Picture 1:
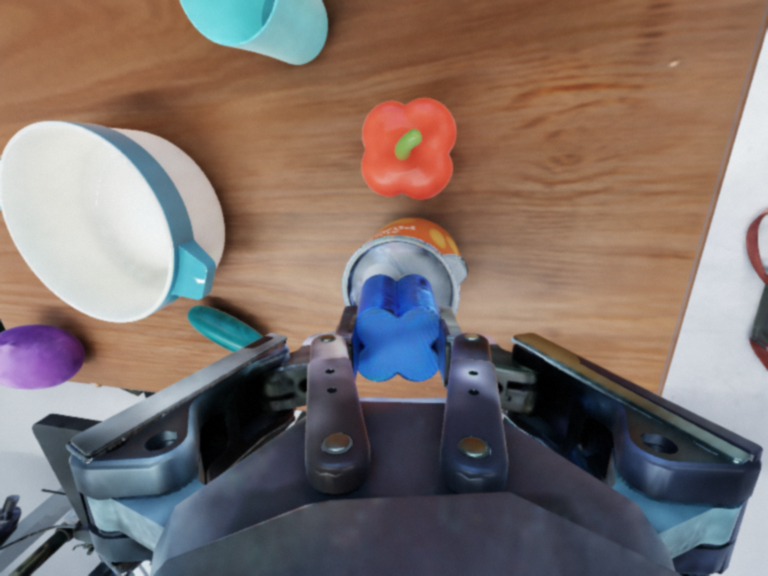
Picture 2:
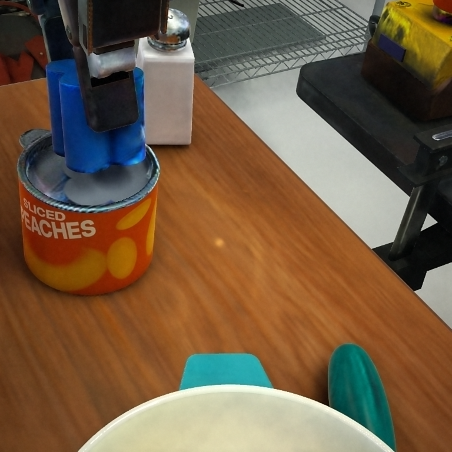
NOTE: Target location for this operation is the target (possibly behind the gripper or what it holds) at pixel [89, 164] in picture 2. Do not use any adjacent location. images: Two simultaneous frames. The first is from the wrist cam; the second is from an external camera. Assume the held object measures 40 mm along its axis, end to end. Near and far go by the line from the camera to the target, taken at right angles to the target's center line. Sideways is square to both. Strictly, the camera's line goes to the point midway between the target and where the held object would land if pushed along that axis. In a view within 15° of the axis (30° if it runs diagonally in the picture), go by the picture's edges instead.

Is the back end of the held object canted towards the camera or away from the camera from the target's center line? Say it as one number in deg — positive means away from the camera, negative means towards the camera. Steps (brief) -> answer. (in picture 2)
If it were straight, the held object would be seen about 54° from end-on
It's seen about 65° from end-on
Its back end leans 65 - 54 = 11° away from the camera, so its leading end points towards the camera
=> 11
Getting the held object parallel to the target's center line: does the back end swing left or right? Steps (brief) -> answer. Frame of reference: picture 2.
Leading end at (99, 152)
10 mm back along its center line: (98, 132)
If it were straight, that would be at (99, 134)
The difference has a component of 1.4 px left
At about 2.25 px/mm, that's 1.4 / 2.25 = 0.6 mm
Its back end leans asin(0.6 / 10) = 3° that way, so its leading end points right
=> right
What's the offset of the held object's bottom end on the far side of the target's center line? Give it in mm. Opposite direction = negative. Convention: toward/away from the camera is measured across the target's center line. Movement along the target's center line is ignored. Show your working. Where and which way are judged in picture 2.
Picture 2: leading end at (99, 152), target at (89, 164)
Picture 1: leading end at (396, 306), target at (398, 294)
Let g be the gap along the axis, d the offset away from picture 2's camera, and s the offset to the right in picture 2
s ≈ 4.3 mm
In picture 2 it looks 5.4 mm out along the axis: 0.8 g + 0.6 d = 5.4
In picture 1 it looks 1.8 mm across the axis (right is positive): 1.0 d + 0.03 s = 1.8
Solving: g = 5.5 mm, d = 1.7 mm
=> 1.7
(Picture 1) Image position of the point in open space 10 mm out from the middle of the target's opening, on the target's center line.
(394, 301)
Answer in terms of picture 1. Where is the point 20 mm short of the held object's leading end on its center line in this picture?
(397, 324)
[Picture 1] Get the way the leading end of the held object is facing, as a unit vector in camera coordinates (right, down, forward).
[0.02, -0.38, 0.92]
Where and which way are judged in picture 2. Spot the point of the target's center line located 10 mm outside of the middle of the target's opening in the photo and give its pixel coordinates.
(89, 146)
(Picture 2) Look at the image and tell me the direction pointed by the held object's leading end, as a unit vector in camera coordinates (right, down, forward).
[-0.03, 0.86, 0.51]
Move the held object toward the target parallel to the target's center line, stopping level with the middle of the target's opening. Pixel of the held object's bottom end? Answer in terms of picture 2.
(99, 162)
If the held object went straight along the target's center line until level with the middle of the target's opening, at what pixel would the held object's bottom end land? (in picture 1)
(398, 302)
